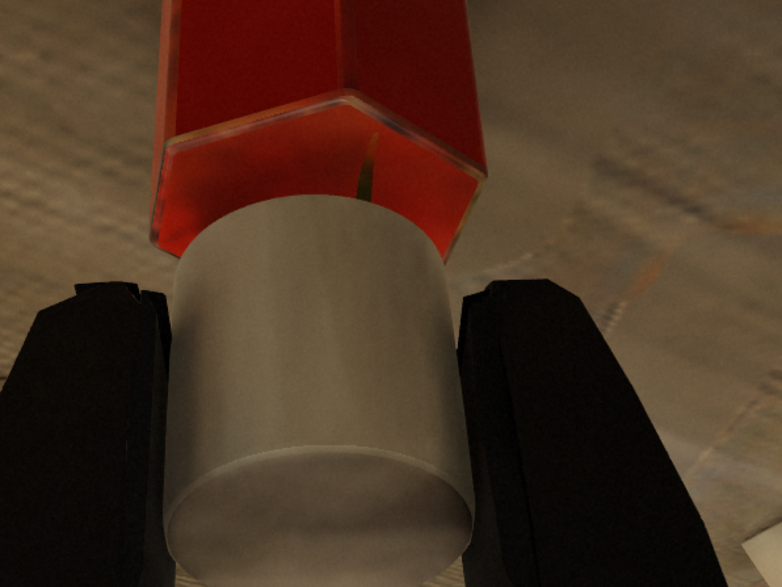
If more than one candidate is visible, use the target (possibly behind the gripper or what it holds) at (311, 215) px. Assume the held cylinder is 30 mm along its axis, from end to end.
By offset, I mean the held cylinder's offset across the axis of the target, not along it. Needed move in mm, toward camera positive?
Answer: -4.2 mm
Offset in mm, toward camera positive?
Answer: 4.2 mm
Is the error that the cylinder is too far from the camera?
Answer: No
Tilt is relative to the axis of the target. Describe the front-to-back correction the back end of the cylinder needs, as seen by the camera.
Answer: Leaning away from the camera
